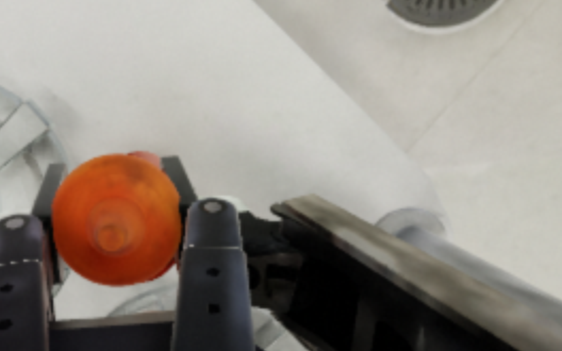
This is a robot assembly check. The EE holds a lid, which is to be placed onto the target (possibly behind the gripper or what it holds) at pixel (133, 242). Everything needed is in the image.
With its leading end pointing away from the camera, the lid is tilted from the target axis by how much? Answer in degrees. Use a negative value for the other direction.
+10
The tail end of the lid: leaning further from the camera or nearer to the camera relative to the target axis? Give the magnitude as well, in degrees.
nearer, 10°
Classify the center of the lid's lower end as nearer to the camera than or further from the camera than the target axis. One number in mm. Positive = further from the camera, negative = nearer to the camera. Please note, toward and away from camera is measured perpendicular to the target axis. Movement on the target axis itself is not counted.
-16.5
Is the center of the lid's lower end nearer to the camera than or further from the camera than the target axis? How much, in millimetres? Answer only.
nearer, 16.5 mm
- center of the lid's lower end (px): (117, 219)
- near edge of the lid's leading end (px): (114, 153)
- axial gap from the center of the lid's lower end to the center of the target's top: 26.9 mm
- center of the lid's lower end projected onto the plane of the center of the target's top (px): (117, 195)
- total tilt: 10°
